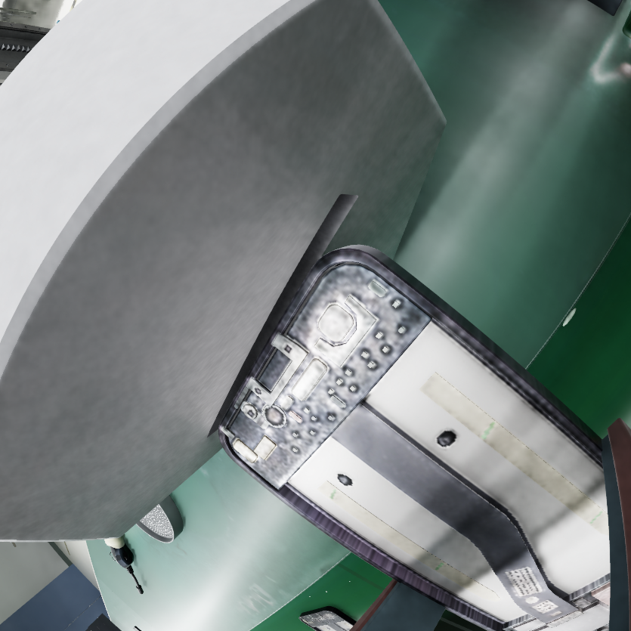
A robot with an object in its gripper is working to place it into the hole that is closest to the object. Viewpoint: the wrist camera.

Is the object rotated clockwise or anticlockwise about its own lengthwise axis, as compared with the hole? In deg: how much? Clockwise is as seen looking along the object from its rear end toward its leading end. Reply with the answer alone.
0°

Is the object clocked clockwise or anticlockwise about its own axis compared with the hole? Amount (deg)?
0°

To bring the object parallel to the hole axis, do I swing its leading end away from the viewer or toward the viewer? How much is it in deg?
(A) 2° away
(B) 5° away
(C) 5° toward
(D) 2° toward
A

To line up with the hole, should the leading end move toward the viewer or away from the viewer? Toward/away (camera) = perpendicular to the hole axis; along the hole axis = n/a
toward

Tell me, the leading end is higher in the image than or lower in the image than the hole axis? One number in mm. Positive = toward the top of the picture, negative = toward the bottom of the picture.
-3.4

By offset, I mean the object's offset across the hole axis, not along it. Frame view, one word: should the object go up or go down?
up
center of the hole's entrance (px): (265, 337)
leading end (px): (263, 353)
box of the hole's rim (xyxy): [205, 193, 359, 439]
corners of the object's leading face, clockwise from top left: (323, 247), (336, 243), (228, 420), (213, 433)
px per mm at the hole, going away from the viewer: 1.1
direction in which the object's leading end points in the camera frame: [-0.78, -0.62, 0.08]
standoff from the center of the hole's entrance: 1.3 mm
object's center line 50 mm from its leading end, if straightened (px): (421, 478)
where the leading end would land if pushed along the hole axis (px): (259, 350)
